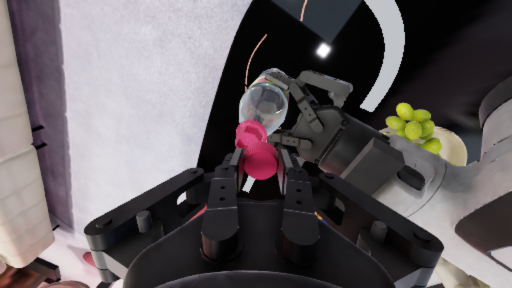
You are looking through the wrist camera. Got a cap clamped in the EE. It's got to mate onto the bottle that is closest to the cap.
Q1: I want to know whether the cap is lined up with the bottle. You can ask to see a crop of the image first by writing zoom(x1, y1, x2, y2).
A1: zoom(210, 110, 310, 210)
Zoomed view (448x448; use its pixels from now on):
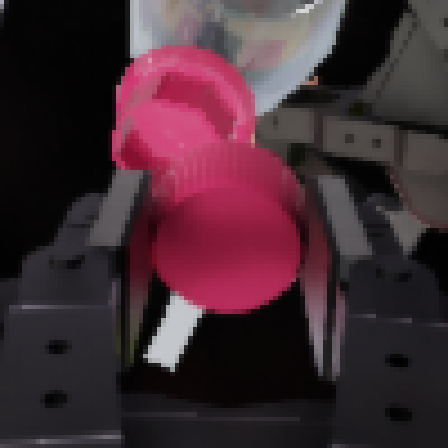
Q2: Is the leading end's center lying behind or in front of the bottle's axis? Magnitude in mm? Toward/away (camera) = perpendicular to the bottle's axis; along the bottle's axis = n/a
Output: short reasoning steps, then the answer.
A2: Leading end at (228, 209), bottle at (168, 151)
Gap along the axis ≈ 6.6 mm
Pushed straight on, it lands at (233, 190)
Its miss has a component of 15.6 px away from the viewer
Scale that way ≈ 4.0 px/mm
Offset = 15.6 / 4.0 = 3.9 mm
Answer: behind, 3.9 mm
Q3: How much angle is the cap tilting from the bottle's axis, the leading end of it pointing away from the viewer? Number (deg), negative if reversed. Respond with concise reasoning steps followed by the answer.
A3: Leading end at (228, 209)
10 mm back along its center line: (227, 235)
If it were straight, that would be at (220, 238)
The difference has a component of 5.7 px toward the viewer
At about 4.15 px/mm, that's 5.7 / 4.15 = 1.4 mm
Its rear end leans asin(1.4 / 10) = 8° that way, so its leading end points away from the viewer
Answer: 8
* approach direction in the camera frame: [0.18, -0.51, 0.84]
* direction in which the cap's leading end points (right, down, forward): [0.04, -0.43, 0.90]
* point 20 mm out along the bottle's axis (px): (144, 206)
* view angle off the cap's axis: 30°
